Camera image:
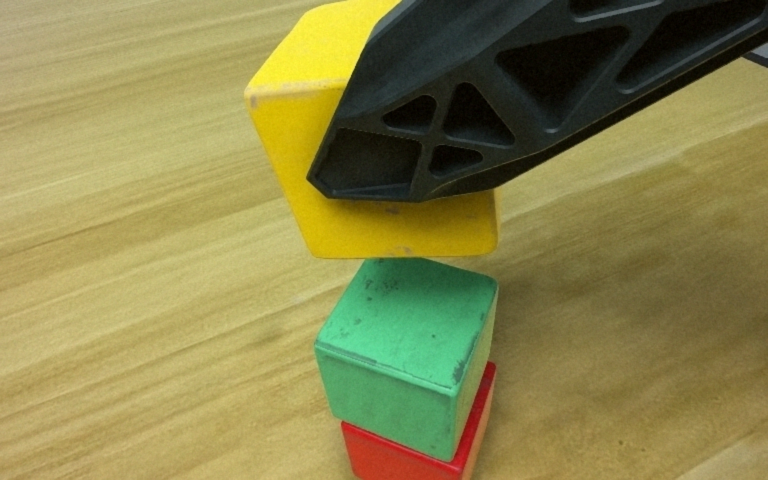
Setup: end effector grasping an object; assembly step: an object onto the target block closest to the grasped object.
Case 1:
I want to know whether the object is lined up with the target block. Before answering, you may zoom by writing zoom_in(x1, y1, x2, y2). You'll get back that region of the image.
zoom_in(110, 20, 550, 460)
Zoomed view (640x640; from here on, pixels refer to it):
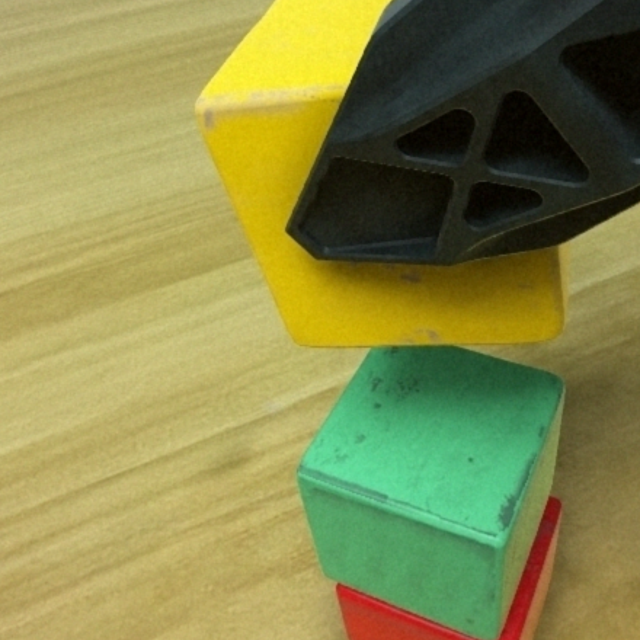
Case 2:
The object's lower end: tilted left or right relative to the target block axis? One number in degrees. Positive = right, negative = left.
+8
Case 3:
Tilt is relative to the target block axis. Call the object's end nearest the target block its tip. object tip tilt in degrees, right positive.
8
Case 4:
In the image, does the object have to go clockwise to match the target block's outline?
Yes.
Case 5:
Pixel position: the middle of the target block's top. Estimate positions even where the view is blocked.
(435, 419)
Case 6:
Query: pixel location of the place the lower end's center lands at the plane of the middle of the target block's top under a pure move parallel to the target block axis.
(446, 400)
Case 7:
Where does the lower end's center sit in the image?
(442, 262)
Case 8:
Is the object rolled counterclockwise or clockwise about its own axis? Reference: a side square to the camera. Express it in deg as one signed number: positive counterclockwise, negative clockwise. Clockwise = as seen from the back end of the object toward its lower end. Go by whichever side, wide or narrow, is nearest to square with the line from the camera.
-16
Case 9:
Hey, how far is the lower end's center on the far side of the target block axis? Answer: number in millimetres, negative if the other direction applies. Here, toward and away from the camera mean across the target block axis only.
+4.5
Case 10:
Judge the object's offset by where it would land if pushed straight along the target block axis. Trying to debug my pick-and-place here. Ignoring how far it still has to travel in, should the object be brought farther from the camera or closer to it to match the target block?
Closer
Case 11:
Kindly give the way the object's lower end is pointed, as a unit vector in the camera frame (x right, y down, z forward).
[0.21, 0.73, 0.65]
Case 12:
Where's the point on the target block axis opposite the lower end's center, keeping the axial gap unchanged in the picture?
(428, 281)
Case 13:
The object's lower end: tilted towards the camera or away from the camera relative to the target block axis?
towards
